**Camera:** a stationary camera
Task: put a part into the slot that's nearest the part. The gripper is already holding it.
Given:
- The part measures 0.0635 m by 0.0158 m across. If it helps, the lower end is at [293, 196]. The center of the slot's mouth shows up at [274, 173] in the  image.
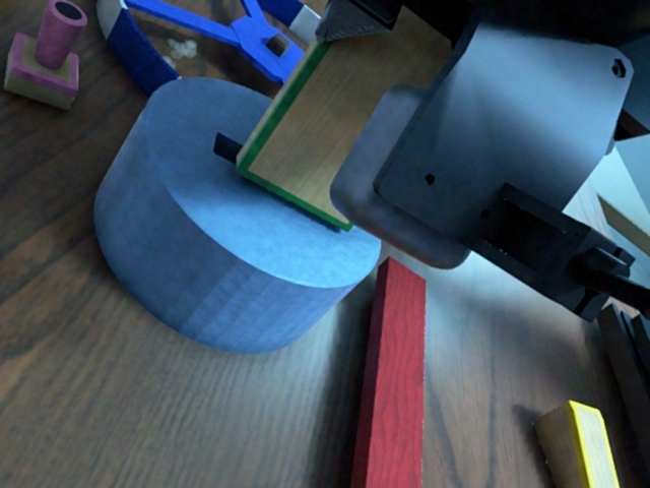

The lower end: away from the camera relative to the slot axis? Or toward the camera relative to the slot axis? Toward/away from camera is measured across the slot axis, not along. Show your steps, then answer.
Lower end at [293, 196], slot at [274, 173]
Gap along the axis ≈ 2.6 mm
Pushed straight in, it lands at [290, 199]
Its miss has a component of 10.1 px toward the camera
Scale that way ≈ 1.1 px/mm
Offset = 10.1 / 1.1 = 9.2 mm
Answer: Toward
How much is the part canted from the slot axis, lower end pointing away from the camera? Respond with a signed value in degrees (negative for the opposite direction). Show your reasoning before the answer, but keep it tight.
Lower end at [293, 196]
50 mm back along its center line: [355, 111]
If it were straight, that would be at [356, 121]
The difference has a component of 8.1 px away from the camera
At about 0.91 px/mm, that's 8.1 / 0.91 = 8.9 mm
Its rear end leans asin(8.9 / 50) = 10° that way, so its lower end points toward the camera
Answer: -10
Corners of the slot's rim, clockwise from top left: [216, 131], [328, 191], [329, 213], [212, 152]
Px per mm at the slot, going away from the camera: 1.1
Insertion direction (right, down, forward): [-0.58, 0.60, 0.55]
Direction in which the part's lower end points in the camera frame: [-0.57, 0.72, 0.40]
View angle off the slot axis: 58°
